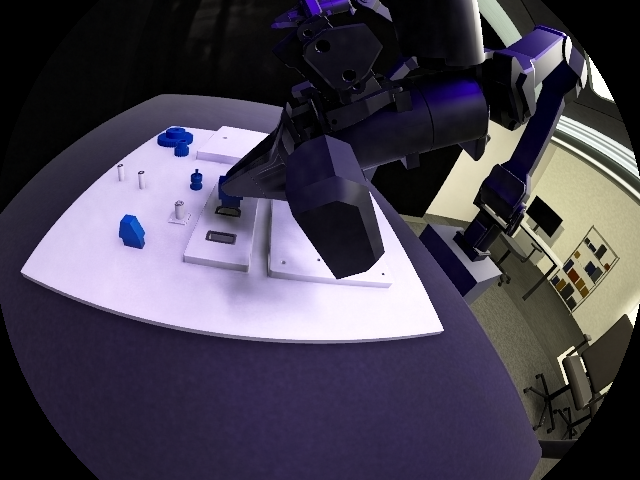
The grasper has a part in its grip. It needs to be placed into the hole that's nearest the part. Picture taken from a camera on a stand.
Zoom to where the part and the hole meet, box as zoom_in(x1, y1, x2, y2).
zoom_in(180, 160, 280, 260)
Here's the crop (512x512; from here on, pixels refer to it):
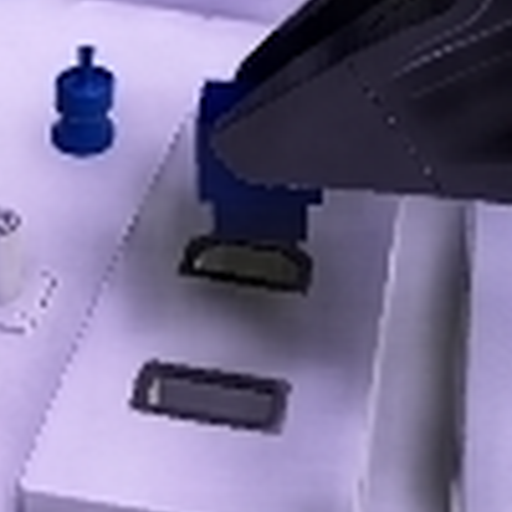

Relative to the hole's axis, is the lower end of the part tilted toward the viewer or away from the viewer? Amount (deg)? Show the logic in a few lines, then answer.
If it were straight, the part would be seen about 56° from end-on
It's seen about 48° from end-on
Its top leans 56 - 48 = 8° toward the viewer, so its lower end points away from the viewer
Final answer: 8° away

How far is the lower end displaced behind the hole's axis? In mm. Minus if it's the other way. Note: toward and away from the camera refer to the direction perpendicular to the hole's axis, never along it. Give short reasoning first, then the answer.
Lower end at (261, 226), hole at (248, 259)
Gap along the axis ≈ 8.2 mm
Pushed straight in, it lands at (257, 264)
Its miss has a component of 4.3 px toward the viewer
Scale that way ≈ 3.26 px/mm
Offset = 4.3 / 3.26 = 1.3 mm
Final answer: -1.3

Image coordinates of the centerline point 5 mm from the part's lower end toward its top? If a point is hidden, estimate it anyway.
(261, 204)

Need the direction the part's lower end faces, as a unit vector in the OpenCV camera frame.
[-0.28, 0.63, 0.73]

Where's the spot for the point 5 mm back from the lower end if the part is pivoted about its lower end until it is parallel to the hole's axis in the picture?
(264, 202)

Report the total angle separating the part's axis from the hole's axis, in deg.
10
